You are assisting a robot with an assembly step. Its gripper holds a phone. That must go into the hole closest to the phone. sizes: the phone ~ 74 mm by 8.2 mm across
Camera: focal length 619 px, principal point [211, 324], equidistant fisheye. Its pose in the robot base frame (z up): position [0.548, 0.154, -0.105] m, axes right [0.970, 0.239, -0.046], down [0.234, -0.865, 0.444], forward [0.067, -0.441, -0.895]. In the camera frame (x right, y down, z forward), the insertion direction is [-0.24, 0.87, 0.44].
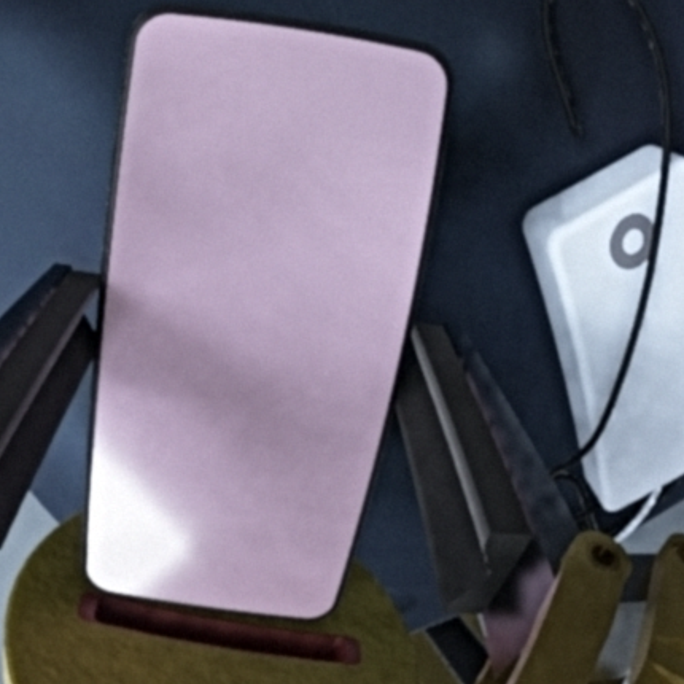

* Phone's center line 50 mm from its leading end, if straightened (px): [257, 481]

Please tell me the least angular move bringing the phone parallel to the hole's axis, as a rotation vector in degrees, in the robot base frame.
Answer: [11, 0, -7]
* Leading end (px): [207, 604]

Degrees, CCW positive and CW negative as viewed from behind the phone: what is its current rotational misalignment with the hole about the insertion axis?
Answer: -3.3°

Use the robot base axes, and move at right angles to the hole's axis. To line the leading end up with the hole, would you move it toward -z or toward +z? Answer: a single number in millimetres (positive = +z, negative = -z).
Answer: 7

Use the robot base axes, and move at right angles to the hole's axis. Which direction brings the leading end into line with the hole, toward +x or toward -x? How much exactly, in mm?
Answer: +x, 6 mm
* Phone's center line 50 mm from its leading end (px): [233, 455]

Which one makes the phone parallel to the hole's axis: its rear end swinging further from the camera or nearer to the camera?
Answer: Nearer

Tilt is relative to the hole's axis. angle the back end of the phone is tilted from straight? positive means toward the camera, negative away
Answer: -9.2°
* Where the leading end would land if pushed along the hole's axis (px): [204, 612]
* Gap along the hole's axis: 4 mm
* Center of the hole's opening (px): [224, 633]

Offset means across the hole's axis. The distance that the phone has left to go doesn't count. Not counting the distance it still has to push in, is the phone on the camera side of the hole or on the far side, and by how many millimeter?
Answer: On the far side, 5 mm.

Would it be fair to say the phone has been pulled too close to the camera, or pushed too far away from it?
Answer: pushed

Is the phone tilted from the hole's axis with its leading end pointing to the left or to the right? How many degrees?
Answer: Right, 9.5°

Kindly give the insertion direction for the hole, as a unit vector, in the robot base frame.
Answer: [0.00, -1.00, 0.00]
